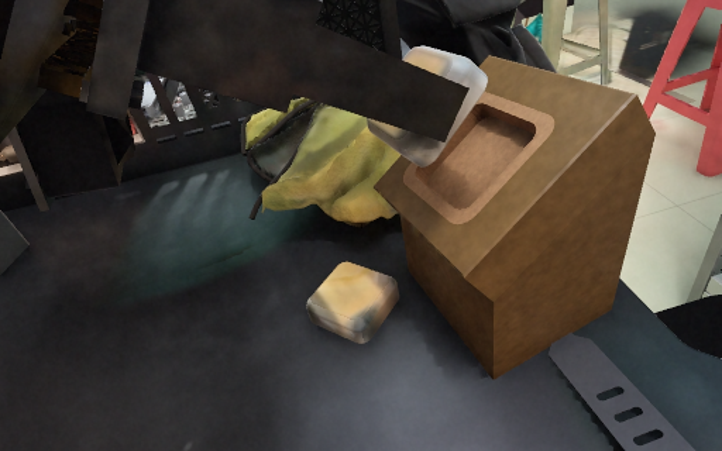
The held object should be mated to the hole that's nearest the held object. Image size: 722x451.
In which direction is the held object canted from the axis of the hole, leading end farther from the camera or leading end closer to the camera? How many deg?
1 degree farther
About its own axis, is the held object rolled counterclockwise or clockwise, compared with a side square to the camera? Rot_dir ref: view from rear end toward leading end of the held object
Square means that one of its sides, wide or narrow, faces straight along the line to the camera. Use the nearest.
counterclockwise
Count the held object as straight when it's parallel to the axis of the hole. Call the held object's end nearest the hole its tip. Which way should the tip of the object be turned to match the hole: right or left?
Left
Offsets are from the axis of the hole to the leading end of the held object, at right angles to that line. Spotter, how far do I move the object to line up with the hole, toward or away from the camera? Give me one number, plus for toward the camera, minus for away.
+2 mm
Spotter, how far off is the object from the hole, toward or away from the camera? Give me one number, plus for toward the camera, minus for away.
-2 mm
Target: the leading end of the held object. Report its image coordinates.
(433, 113)
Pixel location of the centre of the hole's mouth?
(470, 153)
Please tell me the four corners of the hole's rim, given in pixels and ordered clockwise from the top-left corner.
(476, 99), (543, 127), (462, 215), (410, 173)
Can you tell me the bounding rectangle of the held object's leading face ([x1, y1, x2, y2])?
[383, 59, 495, 173]
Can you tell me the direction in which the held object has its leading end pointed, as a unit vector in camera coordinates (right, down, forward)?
[0.75, 0.38, 0.55]
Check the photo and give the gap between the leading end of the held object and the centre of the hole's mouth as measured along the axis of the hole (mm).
22
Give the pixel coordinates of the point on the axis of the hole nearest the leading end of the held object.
(435, 114)
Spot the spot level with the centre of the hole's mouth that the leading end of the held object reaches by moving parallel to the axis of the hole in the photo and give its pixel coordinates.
(467, 151)
